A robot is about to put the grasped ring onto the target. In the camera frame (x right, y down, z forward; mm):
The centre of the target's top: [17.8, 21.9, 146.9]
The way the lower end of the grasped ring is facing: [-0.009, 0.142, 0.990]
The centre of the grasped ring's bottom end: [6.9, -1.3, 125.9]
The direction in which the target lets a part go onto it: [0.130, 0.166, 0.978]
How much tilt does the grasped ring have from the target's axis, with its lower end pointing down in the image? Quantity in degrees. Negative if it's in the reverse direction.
-1
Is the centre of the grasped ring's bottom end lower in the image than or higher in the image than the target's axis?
higher
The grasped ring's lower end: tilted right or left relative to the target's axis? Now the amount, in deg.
left, 8°
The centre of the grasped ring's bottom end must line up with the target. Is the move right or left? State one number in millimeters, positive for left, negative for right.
-7.7
